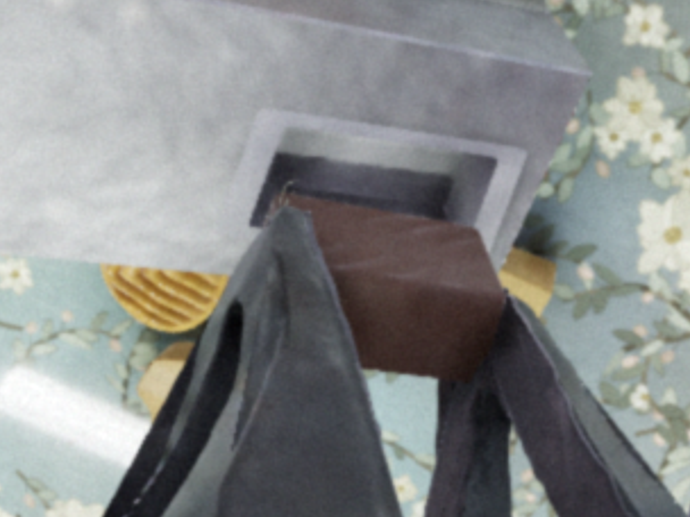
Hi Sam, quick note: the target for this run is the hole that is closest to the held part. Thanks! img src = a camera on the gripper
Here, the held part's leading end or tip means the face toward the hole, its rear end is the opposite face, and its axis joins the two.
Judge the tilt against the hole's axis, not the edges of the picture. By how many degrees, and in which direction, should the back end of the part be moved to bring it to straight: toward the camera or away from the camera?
6.6°, away from the camera
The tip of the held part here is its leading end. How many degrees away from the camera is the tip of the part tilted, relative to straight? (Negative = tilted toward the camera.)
6.6°
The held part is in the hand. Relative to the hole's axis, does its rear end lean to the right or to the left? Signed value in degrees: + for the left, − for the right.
+2.3
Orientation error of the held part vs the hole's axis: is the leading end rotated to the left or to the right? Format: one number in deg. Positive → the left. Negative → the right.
-2.3
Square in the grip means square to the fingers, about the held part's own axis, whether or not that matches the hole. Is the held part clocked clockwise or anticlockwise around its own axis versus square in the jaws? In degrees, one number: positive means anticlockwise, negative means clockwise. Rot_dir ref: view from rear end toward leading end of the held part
+14.1
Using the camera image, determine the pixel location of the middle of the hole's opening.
(377,192)
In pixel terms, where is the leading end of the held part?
(364,245)
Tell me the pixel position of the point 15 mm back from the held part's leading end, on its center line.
(379,302)
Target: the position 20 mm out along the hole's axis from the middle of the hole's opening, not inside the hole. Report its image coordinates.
(408,271)
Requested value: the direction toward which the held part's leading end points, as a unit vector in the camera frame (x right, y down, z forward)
[-0.17, -0.57, 0.80]
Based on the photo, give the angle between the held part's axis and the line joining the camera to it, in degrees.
34.2
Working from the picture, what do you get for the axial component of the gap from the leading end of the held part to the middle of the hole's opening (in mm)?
10.9
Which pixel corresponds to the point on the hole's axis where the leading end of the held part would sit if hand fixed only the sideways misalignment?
(393,233)
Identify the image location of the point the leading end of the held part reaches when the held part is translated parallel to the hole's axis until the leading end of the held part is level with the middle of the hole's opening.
(350,203)
